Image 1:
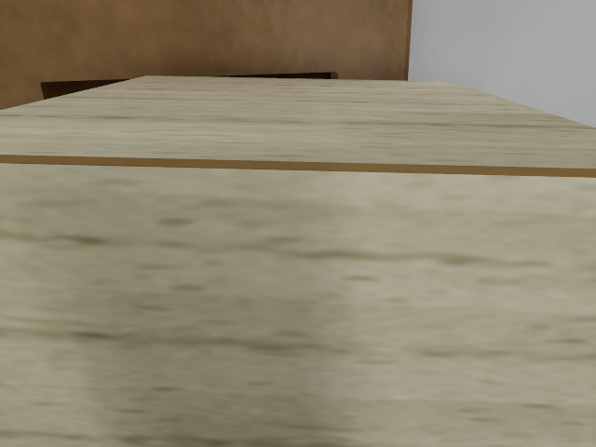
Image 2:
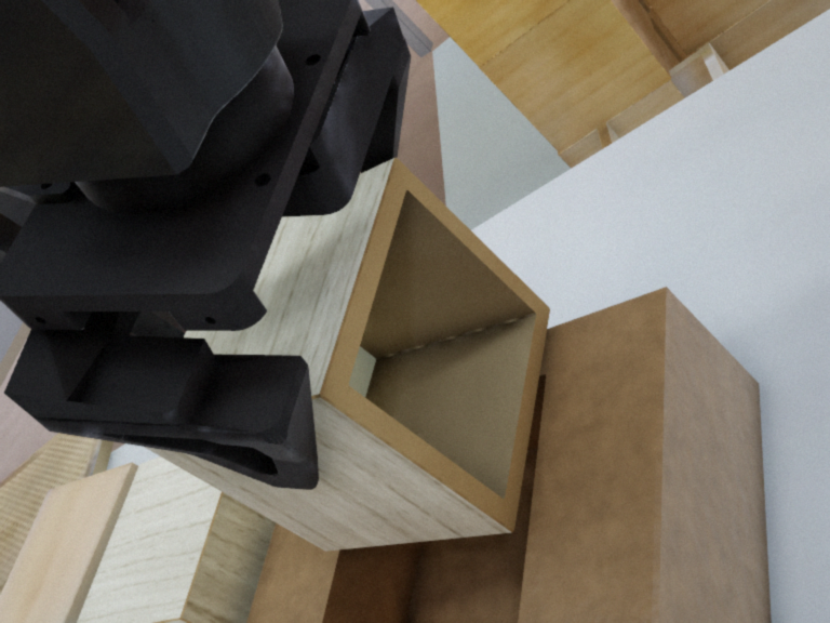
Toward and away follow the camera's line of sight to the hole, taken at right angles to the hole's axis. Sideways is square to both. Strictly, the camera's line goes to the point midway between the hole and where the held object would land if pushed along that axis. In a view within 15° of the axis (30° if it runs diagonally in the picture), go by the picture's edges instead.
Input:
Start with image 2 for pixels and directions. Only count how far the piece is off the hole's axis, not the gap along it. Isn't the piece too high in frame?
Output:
Yes
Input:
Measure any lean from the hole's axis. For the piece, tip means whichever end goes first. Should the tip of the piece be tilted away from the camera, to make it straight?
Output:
No
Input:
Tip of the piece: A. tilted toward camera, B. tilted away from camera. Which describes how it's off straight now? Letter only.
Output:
B
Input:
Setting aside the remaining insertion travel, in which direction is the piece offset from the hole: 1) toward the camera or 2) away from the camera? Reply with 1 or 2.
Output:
2
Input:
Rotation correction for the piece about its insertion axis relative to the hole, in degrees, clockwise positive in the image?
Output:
-3
